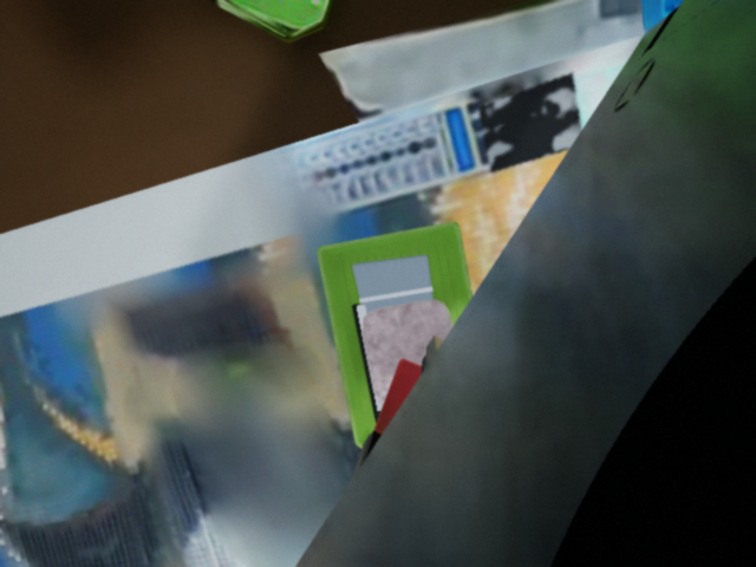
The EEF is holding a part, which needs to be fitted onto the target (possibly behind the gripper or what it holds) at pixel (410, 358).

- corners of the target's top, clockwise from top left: (361, 317), (444, 305), (460, 398), (379, 408)
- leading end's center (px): (427, 410)
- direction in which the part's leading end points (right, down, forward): [0.14, -0.15, 0.98]
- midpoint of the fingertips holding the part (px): (435, 415)
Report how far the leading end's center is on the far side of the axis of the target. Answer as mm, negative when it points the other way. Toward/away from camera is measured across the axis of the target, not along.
1.9
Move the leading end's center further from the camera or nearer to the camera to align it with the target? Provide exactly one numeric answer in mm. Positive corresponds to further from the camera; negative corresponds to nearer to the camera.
-1.9
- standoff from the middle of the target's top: 34.8 mm
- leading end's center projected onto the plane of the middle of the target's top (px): (432, 368)
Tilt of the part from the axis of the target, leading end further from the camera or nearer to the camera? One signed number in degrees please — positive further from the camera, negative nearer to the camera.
1
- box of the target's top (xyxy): [361, 305, 460, 408]
